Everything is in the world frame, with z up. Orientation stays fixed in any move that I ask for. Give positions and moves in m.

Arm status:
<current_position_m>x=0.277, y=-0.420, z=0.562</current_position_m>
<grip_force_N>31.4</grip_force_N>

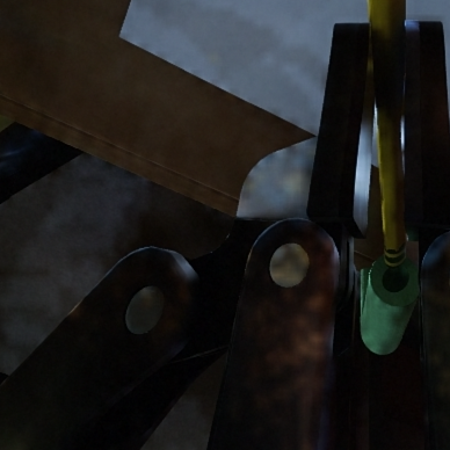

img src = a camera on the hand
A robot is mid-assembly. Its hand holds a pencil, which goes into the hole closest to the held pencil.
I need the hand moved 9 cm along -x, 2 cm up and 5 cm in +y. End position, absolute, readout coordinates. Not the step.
x=0.187, y=-0.370, z=0.582
